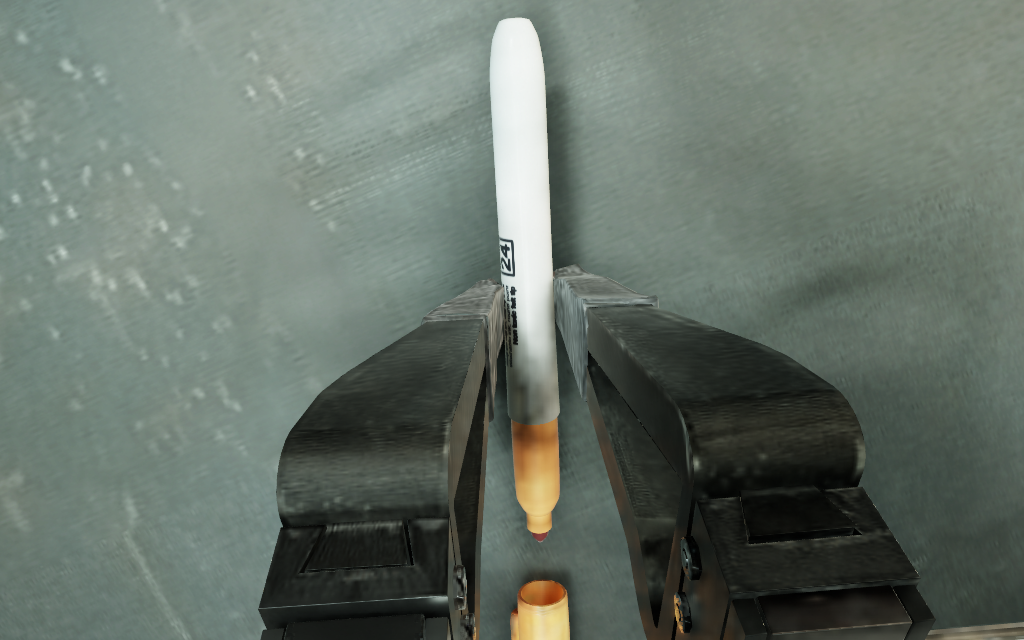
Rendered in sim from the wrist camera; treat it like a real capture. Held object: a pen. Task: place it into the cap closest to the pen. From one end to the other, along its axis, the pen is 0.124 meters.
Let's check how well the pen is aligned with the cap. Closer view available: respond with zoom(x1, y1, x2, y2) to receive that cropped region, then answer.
zoom(430, 410, 650, 630)
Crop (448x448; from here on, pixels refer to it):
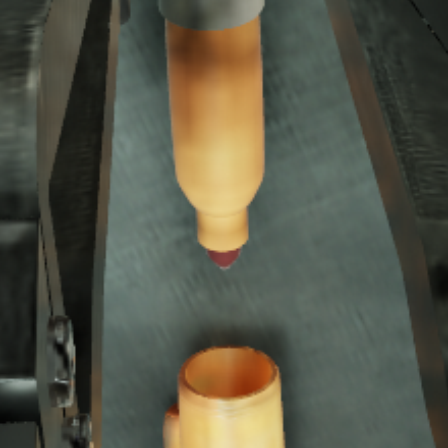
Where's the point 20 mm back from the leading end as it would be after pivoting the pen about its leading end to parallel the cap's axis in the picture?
(217,117)
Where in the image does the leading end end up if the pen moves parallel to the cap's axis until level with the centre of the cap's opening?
(229,372)
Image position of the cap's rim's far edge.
(227,347)
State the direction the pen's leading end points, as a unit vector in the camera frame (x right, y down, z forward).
[0.06, 0.95, 0.32]
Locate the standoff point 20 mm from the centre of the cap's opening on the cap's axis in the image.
(221,226)
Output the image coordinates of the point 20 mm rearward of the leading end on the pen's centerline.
(217,130)
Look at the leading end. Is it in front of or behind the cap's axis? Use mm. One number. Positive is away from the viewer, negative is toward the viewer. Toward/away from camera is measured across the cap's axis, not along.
-0.2
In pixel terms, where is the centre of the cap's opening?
(228,371)
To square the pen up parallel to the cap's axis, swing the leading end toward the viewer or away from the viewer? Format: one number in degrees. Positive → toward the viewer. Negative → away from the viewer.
10
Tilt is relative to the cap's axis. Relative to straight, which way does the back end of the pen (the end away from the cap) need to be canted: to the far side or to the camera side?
Far side
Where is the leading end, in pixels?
(224,267)
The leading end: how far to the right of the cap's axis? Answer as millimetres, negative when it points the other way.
0.2
